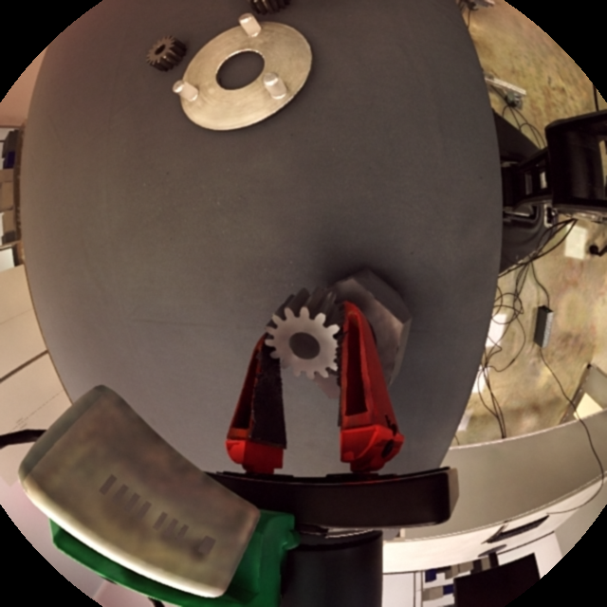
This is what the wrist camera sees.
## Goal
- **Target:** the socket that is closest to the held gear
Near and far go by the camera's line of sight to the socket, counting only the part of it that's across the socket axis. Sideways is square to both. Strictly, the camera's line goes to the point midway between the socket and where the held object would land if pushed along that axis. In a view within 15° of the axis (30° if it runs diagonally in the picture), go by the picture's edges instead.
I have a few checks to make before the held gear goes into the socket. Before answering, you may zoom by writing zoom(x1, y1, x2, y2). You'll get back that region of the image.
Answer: zoom(230, 250, 430, 450)
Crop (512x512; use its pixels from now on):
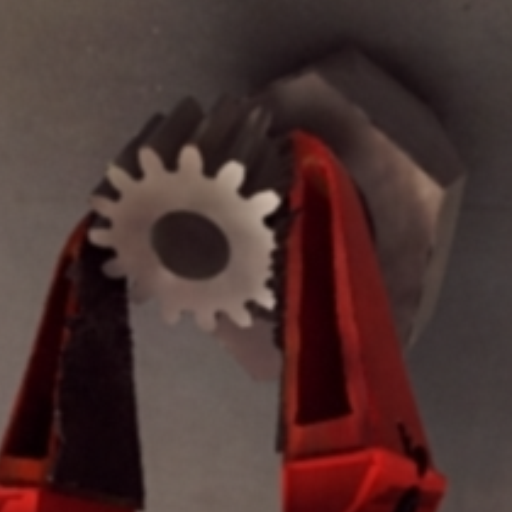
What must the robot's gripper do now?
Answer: Swing the held gear's back end 24.5° up in the image and 4.8° away from the camera, pivoting on its leading end. Shift the held gear 16.2 mm down in the image and 4.1 mm towards the camera. Then push it straight in.
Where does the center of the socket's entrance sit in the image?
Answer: (285, 237)
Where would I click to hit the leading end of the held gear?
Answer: (223, 182)
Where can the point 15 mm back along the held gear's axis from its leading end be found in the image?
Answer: (204, 218)
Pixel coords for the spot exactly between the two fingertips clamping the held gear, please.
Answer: (208, 190)
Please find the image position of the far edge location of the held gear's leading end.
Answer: (147, 213)
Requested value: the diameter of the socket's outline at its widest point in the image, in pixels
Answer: 187
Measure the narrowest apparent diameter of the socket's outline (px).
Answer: 168
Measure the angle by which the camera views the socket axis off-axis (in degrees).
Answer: 26.6
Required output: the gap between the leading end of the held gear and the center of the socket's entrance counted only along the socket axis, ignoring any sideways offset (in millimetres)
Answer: 11.8
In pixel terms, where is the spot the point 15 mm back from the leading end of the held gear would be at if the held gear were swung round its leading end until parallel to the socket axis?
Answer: (186, 191)
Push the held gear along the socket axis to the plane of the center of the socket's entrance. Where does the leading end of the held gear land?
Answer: (247, 177)
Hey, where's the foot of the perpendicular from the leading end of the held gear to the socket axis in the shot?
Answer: (262, 247)
